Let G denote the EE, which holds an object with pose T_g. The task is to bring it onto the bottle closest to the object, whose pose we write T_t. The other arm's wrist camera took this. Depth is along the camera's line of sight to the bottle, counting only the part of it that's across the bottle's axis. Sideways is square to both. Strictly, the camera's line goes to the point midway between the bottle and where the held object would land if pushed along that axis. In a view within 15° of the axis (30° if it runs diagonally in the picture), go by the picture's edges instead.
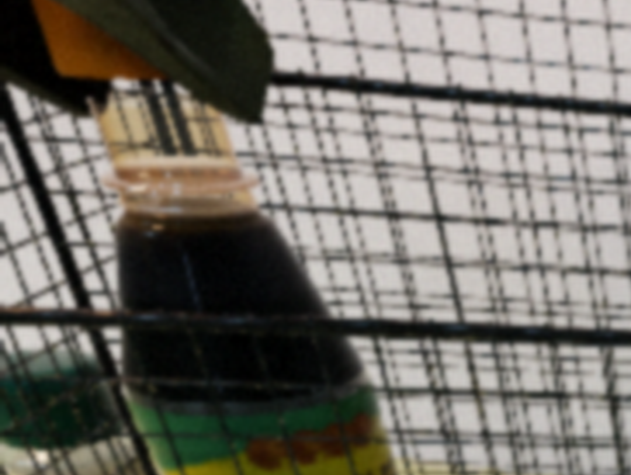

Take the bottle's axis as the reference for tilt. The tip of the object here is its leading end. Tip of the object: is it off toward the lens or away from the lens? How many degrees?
Toward the lens, 3°
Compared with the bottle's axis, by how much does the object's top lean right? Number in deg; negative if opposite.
-1
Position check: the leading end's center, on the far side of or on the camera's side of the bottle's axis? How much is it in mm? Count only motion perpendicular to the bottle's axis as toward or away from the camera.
Hard to tell from this view: probably between 13.0 mm to the camera's side and 5.0 mm to the far side. I'd look again from closer, or from another side.
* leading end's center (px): (144, 74)
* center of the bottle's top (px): (177, 165)
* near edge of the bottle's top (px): (181, 175)
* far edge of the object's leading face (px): (143, 68)
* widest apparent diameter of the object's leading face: 168 px
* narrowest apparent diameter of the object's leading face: 11 px
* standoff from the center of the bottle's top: 19.9 mm
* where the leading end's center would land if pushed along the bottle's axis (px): (178, 169)
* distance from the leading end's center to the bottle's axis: 5.7 mm
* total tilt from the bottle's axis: 3 deg
